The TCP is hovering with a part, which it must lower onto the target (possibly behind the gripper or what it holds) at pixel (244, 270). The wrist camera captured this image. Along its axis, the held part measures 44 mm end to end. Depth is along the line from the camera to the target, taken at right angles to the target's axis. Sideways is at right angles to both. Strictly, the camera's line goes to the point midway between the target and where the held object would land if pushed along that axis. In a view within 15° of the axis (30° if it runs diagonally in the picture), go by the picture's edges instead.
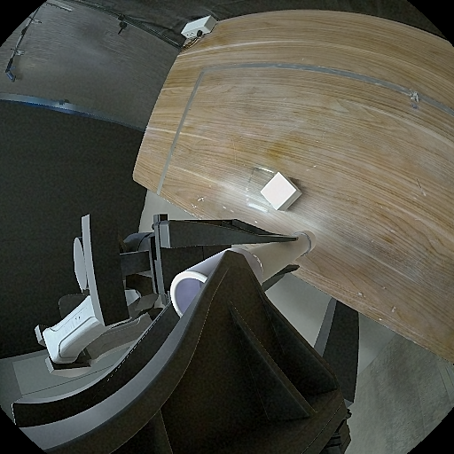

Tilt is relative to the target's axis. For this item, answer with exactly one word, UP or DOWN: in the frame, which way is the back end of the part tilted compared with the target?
DOWN
